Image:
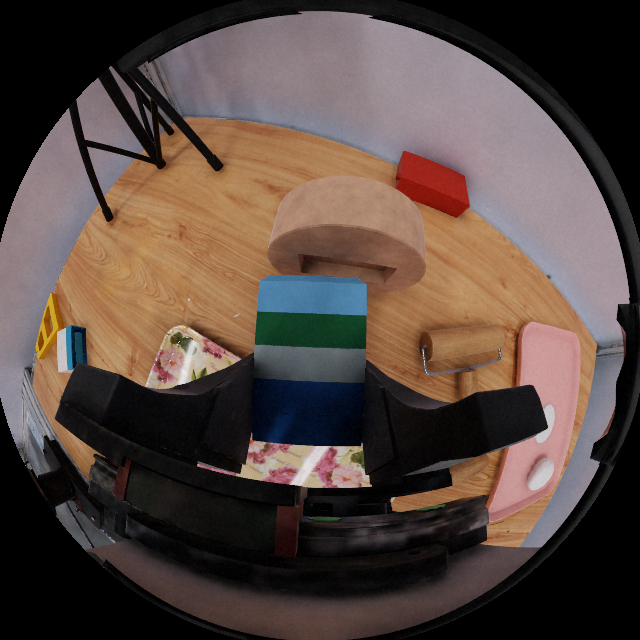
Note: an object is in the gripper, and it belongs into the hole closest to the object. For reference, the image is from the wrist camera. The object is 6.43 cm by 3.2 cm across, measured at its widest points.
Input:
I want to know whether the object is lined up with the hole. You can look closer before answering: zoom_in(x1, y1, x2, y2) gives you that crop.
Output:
zoom_in(150, 120, 450, 420)
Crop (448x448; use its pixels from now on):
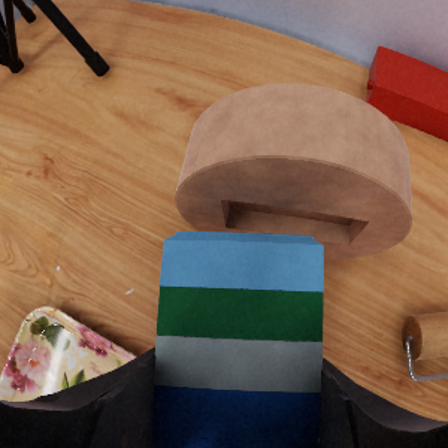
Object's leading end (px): (244, 242)
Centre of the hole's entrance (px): (292, 224)
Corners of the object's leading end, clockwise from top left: (171, 230), (316, 235), (306, 254), (184, 250)
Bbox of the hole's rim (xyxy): [221, 199, 369, 245]
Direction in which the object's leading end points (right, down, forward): [0.04, -0.99, 0.17]
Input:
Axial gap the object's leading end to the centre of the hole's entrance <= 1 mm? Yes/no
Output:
No
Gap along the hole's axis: 14.7 mm
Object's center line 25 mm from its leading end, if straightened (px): (236, 297)
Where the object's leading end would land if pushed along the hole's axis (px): (249, 213)
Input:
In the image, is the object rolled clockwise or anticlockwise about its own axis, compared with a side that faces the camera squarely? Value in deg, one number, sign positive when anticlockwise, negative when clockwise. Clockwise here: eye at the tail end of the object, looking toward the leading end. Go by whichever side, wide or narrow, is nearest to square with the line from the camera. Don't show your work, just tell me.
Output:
2
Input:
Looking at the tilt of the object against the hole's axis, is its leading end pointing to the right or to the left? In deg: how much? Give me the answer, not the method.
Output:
5° left
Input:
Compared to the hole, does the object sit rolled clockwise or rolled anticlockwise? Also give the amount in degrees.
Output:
1° anticlockwise
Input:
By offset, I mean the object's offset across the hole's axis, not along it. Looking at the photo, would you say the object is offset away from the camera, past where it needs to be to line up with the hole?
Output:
No
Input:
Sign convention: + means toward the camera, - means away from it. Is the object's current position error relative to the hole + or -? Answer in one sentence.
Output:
The error is +.
